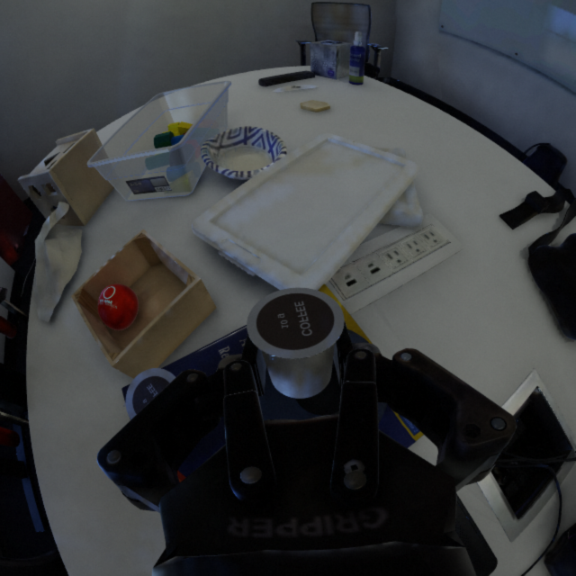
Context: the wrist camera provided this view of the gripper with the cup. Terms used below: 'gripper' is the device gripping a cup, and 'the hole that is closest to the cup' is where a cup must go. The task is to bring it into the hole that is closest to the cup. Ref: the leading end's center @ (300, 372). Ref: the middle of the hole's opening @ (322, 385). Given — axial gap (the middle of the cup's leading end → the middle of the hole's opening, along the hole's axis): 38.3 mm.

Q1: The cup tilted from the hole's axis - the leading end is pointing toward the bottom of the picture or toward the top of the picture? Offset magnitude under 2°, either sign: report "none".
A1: Down
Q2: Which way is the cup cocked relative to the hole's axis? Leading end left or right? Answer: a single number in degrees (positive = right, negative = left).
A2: 2
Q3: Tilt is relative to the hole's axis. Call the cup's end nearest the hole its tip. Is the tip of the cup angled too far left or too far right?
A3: Too far right
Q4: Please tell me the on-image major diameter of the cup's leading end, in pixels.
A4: 61 px
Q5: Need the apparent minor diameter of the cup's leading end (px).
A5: 50 px
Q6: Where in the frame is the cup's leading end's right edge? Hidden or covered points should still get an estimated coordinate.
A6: (331, 370)
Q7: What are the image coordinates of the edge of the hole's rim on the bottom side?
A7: (323, 415)
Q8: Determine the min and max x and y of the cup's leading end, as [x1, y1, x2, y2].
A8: [270, 348, 331, 399]
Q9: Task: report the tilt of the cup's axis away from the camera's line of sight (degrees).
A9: 34°
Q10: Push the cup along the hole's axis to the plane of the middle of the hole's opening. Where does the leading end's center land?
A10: (301, 385)
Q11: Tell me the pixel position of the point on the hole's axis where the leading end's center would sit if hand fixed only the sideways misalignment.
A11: (326, 372)
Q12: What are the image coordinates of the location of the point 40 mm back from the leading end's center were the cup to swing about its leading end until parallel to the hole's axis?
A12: (299, 350)
